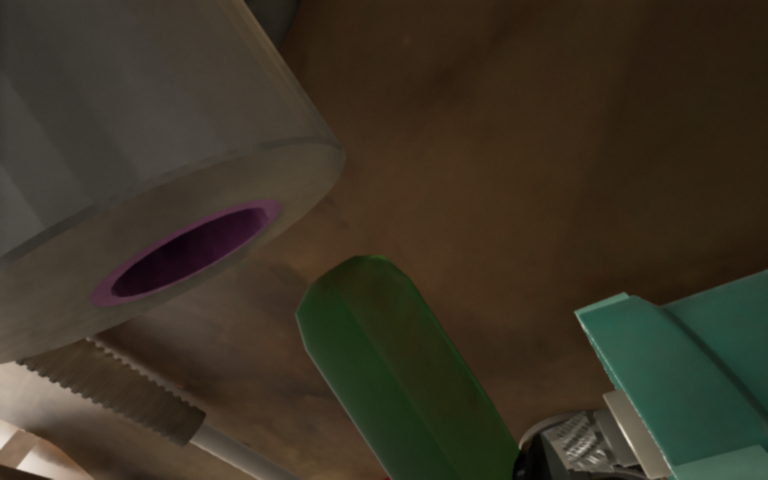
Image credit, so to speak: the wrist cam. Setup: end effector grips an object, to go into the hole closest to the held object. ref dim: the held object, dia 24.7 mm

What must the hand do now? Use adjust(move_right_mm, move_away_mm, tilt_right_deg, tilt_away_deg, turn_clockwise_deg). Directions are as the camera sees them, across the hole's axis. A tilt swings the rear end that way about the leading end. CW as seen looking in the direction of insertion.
adjust(-16.9, -8.3, 2, 5, 0)
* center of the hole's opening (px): (201,251)
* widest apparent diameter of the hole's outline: 178 px
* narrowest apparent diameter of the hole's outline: 40 px
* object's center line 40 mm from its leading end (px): (443,442)
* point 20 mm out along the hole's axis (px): (270,351)
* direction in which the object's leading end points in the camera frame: [-0.55, -0.83, 0.07]
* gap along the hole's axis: 14.8 mm
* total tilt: 5°
